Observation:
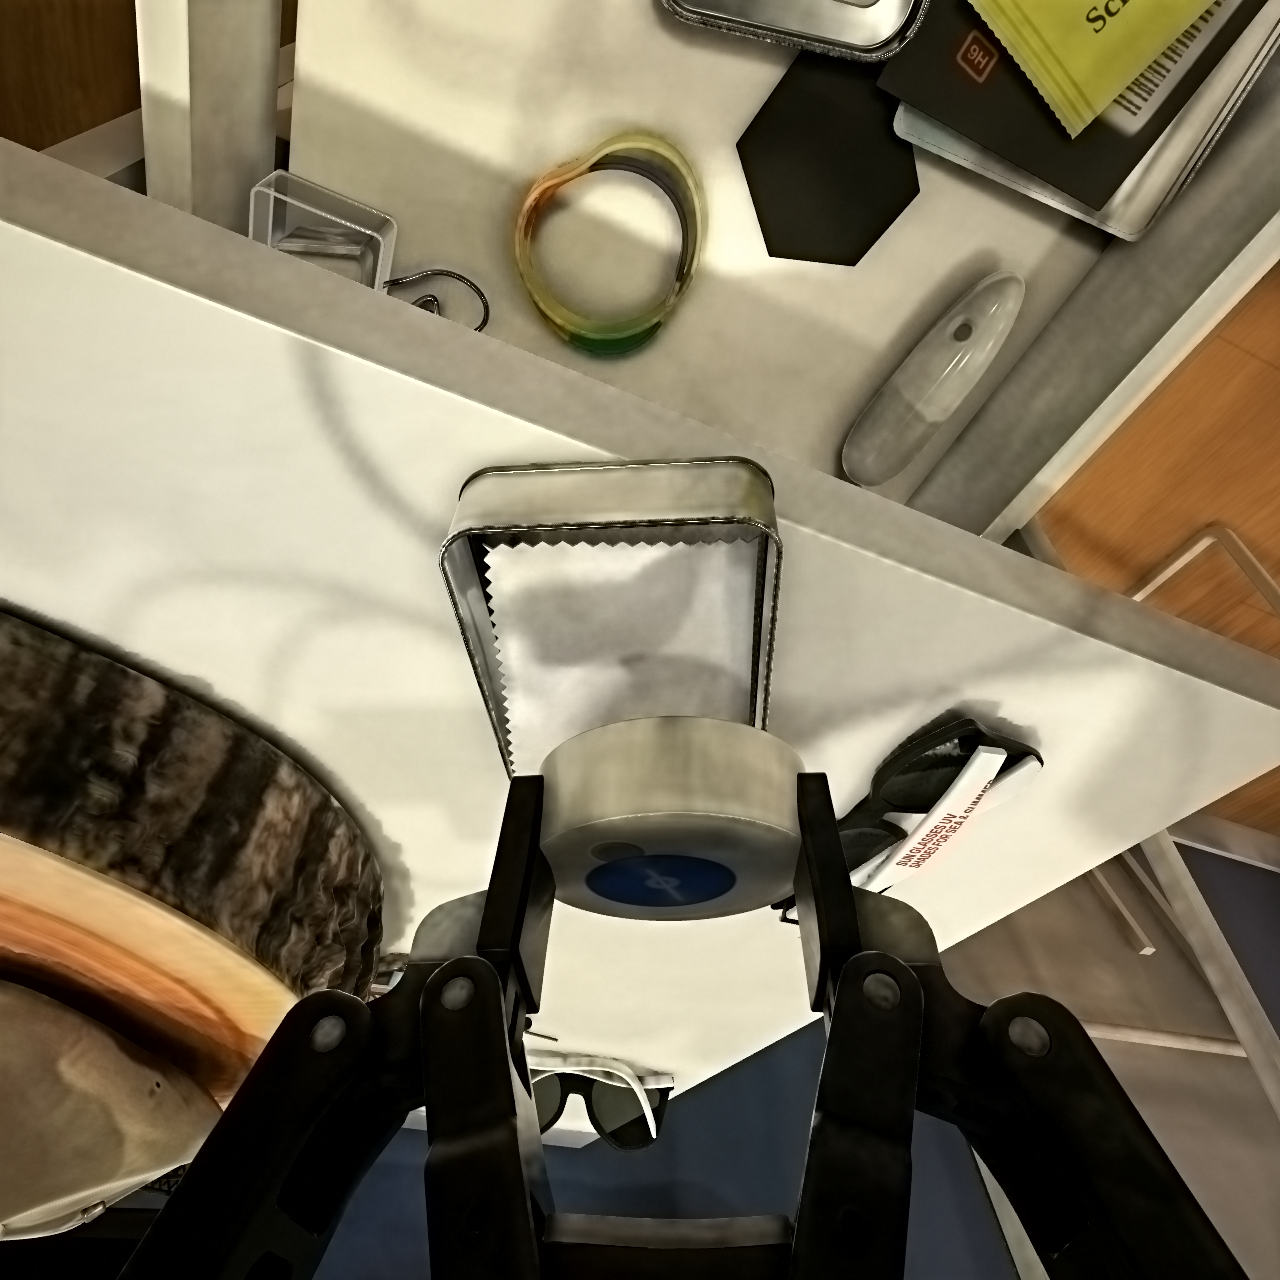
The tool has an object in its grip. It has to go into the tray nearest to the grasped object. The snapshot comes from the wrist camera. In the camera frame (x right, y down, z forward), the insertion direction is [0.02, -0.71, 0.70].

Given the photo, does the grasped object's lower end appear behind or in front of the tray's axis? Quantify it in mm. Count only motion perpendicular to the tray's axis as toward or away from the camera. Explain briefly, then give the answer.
Leading end at (670,783), tray at (629,733)
Gap along the axis ≈ 43.3 mm
Pushed straight in, it lands at (670,638)
Its miss has a component of 96.1 px toward the viewer
Scale that way ≈ 2.4 px/mm
Offset = 96.1 / 2.4 = 40.0 mm
Final answer: in front, 40.0 mm
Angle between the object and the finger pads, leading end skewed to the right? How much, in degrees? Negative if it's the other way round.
-1
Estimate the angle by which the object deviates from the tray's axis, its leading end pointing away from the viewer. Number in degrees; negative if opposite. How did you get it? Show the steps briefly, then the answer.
If it were straight, the object would be seen about 56° from end-on
It's seen about 63° from end-on
Its back end leans 63 - 56 = 7° away from the viewer, so its leading end points toward the viewer
Final answer: -7
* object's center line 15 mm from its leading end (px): (672,851)
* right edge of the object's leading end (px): (804,784)
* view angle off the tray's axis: 53 degrees
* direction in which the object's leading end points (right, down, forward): [0.00, -0.79, 0.62]
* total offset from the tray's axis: 41.4 mm
